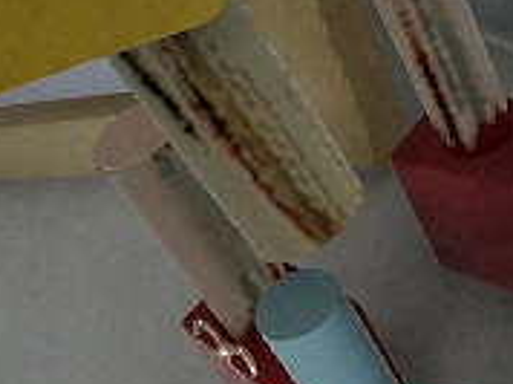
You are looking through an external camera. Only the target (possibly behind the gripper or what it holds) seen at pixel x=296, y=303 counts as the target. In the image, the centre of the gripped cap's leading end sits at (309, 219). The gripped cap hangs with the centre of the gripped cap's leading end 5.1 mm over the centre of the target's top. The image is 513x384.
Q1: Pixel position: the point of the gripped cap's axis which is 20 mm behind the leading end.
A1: (194, 58)
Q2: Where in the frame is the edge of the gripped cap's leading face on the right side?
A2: (360, 183)
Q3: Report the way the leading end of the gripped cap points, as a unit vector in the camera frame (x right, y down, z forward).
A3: [0.54, 0.71, 0.46]
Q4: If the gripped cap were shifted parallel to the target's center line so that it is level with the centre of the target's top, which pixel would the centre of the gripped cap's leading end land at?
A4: (329, 253)
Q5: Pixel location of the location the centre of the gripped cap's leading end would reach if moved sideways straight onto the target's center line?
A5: (274, 270)
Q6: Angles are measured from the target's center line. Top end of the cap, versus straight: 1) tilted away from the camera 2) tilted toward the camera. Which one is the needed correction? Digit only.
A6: 2
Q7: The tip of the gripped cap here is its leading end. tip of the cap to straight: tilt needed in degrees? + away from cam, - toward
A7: +12°
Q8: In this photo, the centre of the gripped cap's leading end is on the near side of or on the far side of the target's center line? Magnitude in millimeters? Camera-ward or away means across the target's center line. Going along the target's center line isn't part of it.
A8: Far side, 3.9 mm
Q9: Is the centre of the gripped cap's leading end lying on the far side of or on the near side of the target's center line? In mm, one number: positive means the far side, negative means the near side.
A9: 3.9
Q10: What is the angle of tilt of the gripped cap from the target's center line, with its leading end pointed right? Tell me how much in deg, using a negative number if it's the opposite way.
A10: 4
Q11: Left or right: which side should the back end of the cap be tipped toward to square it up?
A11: Right
